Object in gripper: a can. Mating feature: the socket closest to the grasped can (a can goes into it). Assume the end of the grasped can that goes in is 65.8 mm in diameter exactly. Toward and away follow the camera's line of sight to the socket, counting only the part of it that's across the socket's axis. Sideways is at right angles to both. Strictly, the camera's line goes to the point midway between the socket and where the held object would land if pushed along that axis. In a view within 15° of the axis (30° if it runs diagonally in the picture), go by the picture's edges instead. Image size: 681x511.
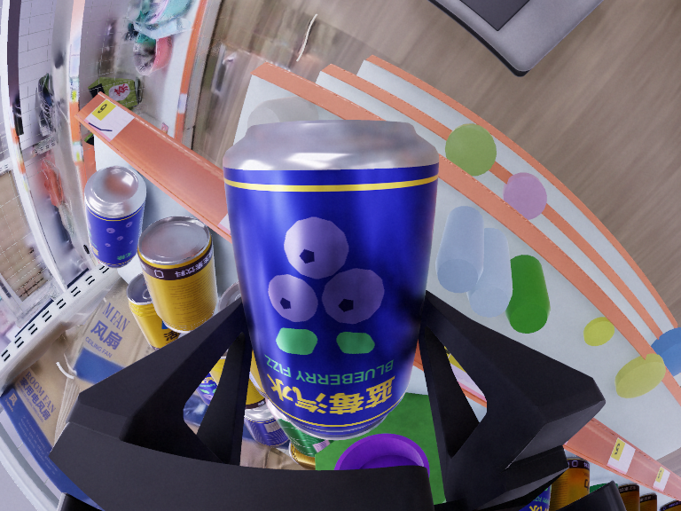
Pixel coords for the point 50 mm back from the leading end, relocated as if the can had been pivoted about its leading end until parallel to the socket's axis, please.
(299, 315)
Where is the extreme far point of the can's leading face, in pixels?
(319, 357)
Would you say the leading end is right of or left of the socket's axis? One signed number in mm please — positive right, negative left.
-1
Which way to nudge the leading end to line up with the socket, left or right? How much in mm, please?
Right, 1 mm
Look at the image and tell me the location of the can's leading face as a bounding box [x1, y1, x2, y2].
[279, 355, 392, 440]
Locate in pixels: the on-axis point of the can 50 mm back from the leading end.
(333, 308)
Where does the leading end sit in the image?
(336, 393)
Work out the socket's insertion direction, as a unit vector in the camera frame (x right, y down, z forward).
[0.27, 0.86, 0.44]
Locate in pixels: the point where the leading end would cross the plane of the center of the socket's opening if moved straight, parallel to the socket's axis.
(379, 474)
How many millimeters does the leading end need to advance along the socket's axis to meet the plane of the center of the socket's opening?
117 mm
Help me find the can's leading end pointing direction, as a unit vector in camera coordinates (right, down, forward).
[0.01, 0.91, 0.41]
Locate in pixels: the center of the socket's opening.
(380, 473)
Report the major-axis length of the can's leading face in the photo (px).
113 px
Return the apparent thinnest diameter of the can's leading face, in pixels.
85 px
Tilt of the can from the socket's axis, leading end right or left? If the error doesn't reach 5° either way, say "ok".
Left
